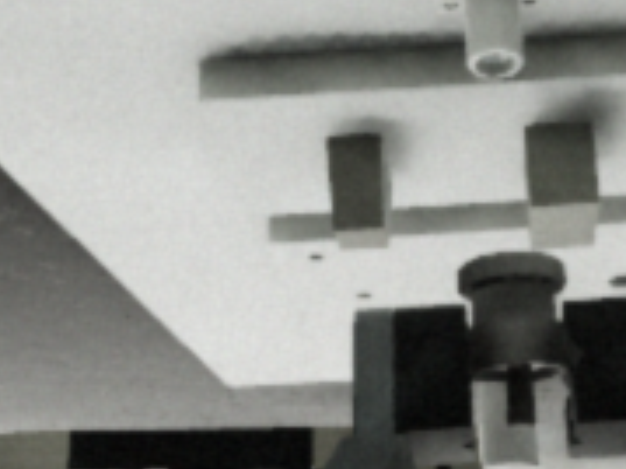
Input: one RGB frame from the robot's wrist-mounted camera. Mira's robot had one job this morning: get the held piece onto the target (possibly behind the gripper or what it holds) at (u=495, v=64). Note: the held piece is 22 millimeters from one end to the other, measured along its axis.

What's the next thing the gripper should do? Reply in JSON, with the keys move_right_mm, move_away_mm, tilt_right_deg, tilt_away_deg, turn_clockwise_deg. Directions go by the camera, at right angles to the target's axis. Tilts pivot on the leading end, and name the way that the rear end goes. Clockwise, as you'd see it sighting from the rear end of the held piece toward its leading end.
{"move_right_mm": -0.2, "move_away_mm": 0.2, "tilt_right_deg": 0, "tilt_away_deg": -2, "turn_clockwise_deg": 0}
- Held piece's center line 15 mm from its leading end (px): (517, 375)
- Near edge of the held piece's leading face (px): (509, 250)
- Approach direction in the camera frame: [-0.04, -0.95, 0.32]
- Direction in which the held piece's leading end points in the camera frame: [-0.05, -0.96, 0.29]
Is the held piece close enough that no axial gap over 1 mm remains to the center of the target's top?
No
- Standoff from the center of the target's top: 32.0 mm
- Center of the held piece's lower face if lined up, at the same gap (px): (509, 268)
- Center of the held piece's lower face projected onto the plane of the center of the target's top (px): (497, 64)
